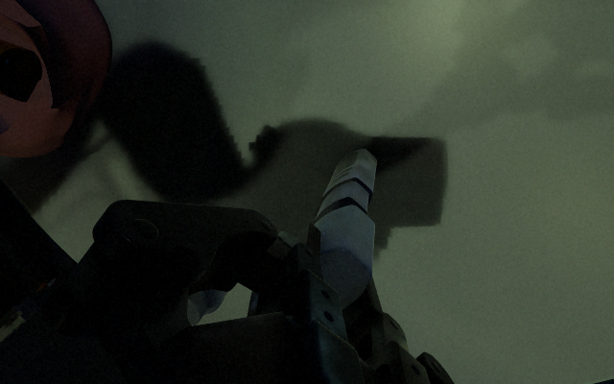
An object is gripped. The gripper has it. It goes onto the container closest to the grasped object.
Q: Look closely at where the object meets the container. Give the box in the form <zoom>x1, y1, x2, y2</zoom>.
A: <zoom>250, 160, 410, 320</zoom>
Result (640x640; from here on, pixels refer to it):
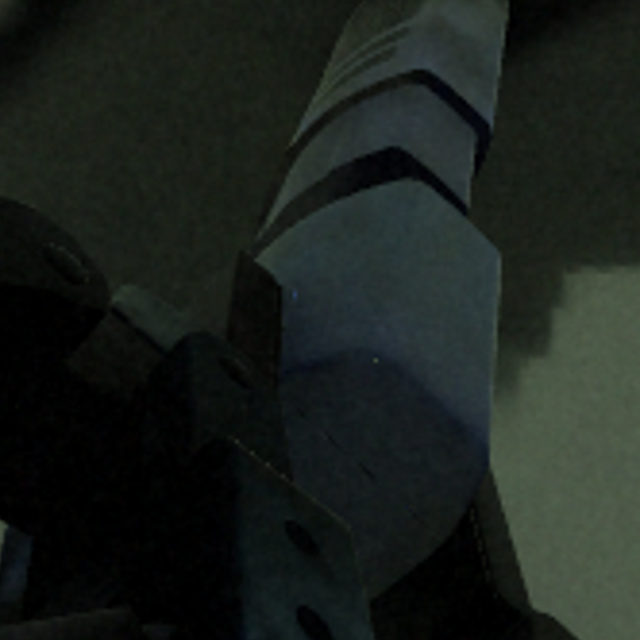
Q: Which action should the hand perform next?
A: Move the object 2.4 mm left and 5.3 mm away from the camera. Then slide it straight on.
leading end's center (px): (347, 314)
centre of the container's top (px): (348, 254)
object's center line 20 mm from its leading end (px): (324, 393)
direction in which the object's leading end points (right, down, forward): [0.23, -0.37, 0.90]
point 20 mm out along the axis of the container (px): (327, 321)
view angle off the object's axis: 31.3 deg
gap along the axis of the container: 24.7 mm
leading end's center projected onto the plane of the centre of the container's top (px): (371, 231)
